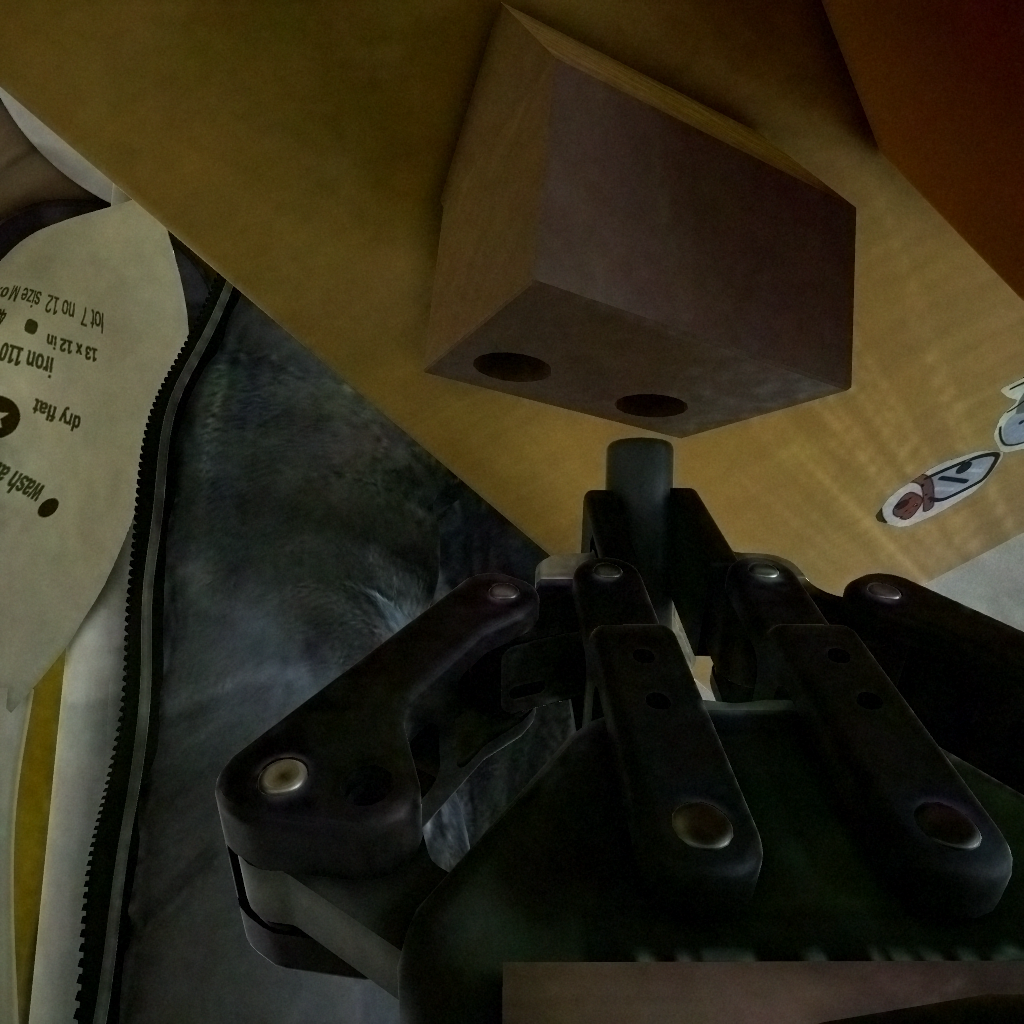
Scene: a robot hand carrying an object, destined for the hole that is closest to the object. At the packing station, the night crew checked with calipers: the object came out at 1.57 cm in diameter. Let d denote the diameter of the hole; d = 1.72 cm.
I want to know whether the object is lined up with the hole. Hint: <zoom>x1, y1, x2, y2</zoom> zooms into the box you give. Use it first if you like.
<zoom>520, 300, 780, 560</zoom>
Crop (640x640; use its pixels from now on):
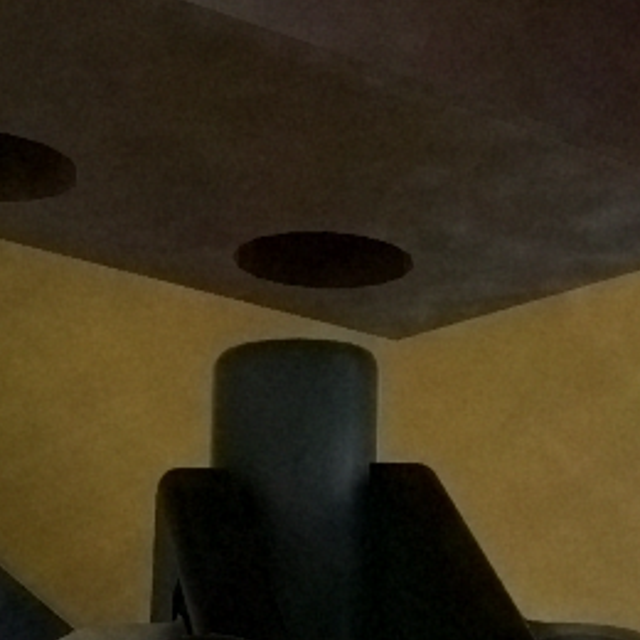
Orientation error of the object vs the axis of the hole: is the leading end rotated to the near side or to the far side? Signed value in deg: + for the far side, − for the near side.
-4
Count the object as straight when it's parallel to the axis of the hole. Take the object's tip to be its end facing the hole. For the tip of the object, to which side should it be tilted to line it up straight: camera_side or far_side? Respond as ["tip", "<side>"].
["tip", "far_side"]
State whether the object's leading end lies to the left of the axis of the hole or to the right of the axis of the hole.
left
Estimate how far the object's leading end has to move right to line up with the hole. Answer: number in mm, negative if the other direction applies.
1.9
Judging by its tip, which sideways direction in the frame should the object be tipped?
Right
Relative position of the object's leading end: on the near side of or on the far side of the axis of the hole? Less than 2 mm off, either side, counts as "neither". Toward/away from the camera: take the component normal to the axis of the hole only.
neither
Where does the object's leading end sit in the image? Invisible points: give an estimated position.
(295,351)
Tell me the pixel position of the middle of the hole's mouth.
(322,261)
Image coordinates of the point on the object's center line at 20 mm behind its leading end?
(293,557)
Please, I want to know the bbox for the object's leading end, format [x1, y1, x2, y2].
[212, 334, 379, 366]
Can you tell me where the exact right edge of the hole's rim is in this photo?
(414,265)
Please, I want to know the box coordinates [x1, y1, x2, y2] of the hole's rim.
[231, 231, 414, 288]
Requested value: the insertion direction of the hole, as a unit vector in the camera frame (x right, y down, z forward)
[0.10, -0.98, 0.16]
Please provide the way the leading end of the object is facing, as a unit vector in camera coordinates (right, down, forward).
[0.03, -0.99, 0.10]
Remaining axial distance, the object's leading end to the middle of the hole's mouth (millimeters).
9.2 mm
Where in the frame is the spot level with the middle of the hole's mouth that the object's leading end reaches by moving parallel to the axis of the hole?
(302,259)
